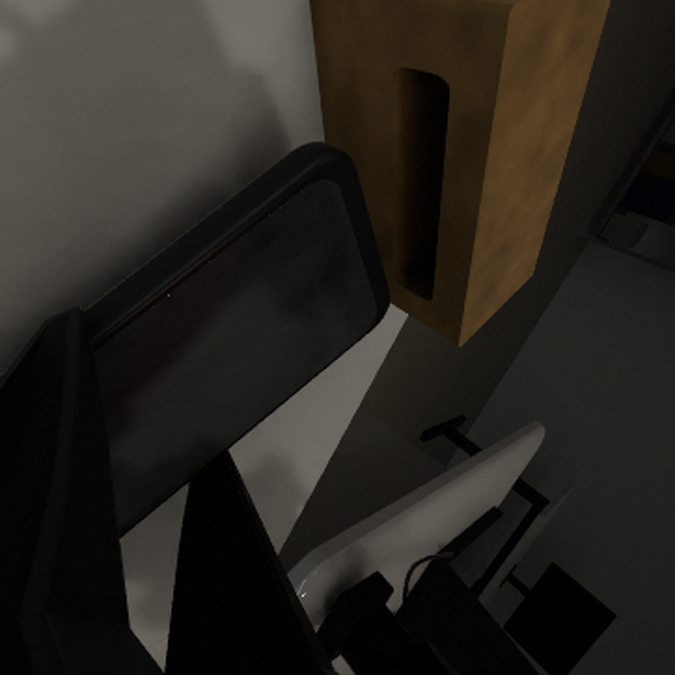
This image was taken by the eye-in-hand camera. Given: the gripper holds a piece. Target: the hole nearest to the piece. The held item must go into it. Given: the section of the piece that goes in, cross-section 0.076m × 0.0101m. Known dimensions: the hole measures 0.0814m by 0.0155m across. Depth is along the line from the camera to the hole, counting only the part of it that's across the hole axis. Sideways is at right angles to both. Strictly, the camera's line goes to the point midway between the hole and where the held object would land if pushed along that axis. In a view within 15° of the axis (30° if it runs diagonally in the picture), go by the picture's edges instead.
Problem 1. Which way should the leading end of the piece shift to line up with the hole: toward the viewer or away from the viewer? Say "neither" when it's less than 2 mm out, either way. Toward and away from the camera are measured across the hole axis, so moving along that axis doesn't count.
neither
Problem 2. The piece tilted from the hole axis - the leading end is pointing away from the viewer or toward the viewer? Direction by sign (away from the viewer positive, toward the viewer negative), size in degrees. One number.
-12.2
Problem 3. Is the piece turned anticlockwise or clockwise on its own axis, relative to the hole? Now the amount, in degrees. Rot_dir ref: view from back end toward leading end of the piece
Anticlockwise, 1.4 degrees
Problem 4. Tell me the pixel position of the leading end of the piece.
(367, 231)
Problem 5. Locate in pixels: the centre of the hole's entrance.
(415, 202)
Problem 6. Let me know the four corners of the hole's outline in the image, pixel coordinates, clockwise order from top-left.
(392, 64), (451, 77), (432, 304), (393, 280)
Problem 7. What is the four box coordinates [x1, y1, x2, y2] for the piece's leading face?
[330, 138, 396, 302]
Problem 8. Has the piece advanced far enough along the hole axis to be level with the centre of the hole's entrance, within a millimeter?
No
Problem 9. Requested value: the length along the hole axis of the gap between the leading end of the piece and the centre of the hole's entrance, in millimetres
18 mm
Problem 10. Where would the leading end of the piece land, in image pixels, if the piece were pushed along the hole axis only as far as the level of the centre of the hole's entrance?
(409, 197)
